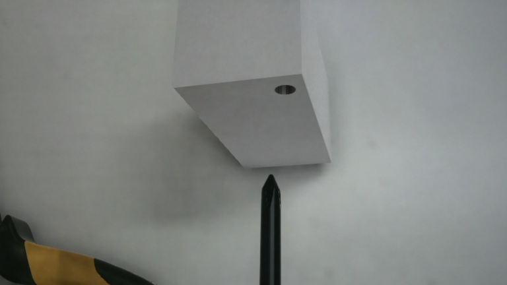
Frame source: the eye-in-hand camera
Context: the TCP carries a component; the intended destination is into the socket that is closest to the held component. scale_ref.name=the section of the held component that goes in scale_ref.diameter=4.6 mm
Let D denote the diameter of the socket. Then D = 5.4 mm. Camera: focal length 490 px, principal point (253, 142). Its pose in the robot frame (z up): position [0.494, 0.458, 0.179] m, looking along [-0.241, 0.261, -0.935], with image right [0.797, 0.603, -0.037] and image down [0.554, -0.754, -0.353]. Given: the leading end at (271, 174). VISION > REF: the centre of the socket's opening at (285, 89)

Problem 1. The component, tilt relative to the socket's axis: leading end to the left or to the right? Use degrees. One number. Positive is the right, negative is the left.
1
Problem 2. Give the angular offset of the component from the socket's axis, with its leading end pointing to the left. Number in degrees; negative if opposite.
-1
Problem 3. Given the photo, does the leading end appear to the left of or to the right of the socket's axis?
Left
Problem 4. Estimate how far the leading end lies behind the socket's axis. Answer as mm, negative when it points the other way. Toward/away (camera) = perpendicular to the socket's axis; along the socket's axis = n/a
-2.2
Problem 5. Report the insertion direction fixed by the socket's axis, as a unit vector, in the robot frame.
[-0.59, 0.80, 0.00]
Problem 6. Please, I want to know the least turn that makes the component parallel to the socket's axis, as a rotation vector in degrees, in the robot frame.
[4, 3, 1]
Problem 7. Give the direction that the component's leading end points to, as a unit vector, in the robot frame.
[-0.58, 0.81, -0.08]
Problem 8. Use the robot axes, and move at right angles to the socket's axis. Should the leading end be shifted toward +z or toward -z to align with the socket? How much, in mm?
2.1 mm -z
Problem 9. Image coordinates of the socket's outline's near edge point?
(285, 84)
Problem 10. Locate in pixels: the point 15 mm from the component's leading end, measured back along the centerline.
(270, 238)
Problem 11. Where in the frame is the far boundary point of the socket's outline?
(285, 94)
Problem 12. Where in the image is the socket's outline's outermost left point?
(274, 90)
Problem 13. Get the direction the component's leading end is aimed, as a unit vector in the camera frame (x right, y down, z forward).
[0.03, -0.90, 0.43]
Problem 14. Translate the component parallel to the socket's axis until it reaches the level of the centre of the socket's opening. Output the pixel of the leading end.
(271, 86)
